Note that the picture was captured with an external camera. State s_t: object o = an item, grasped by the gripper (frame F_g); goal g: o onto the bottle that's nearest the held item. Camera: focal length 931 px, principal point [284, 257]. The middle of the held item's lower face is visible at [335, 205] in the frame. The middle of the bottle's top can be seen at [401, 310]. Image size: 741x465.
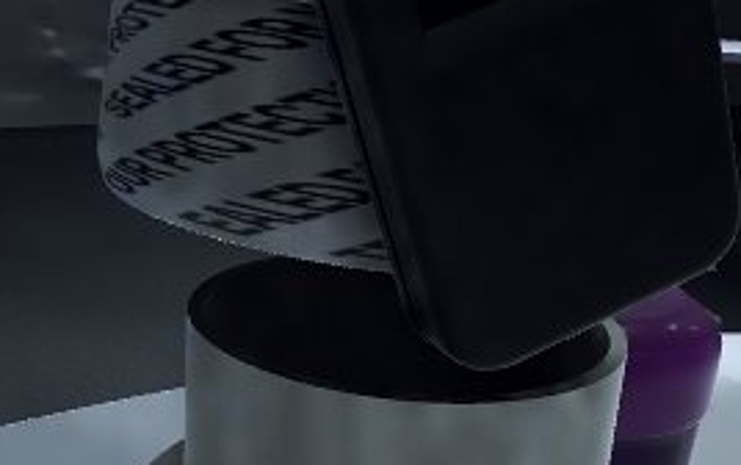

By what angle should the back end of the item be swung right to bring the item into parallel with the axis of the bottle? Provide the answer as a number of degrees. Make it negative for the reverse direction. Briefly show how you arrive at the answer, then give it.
Bottom at [335, 205]
10 mm back along its center line: [355, 85]
If it were straight, that would be at [343, 84]
The difference has a component of 12.5 px right
At about 12.42 px/mm, that's 12.5 / 12.42 = 1.0 mm
Its back end leans asin(1.0 / 10) = 6° that way, so its bottom points left
=> -6

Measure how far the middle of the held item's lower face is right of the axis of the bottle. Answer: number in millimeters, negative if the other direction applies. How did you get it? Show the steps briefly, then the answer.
Bottom at [335, 205], bottle at [401, 310]
Gap along the axis ≈ 6.5 mm
Pushed straight on, it lands at [330, 279]
Its miss has a component of 73.3 px left
Scale that way ≈ 12.27 px/mm
Offset = 73.3 / 12.27 = 6.0 mm
=> -6.0

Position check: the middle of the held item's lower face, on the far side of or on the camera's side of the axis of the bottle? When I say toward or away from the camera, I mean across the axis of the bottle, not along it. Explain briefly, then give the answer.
Bottom at [335, 205], bottle at [401, 310]
Gap along the axis ≈ 6.5 mm
Pushed straight on, it lands at [330, 279]
Its miss has a component of 25.3 px away from the camera
Scale that way ≈ 3.84 px/mm
Offset = 25.3 / 3.84 = 6.6 mm
=> far side

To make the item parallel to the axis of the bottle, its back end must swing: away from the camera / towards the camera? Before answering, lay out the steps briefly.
Bottom at [335, 205]
10 mm back along its center line: [355, 85]
If it were straight, that would be at [343, 84]
The difference has a component of 0.4 px away from the camera
At about 1.32 px/mm, that's 0.4 / 1.32 = 0.3 mm
Its back end leans asin(0.3 / 10) = 2° that way, so its bottom points towards the camera
=> towards
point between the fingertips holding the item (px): [429, 231]
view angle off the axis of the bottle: 71°
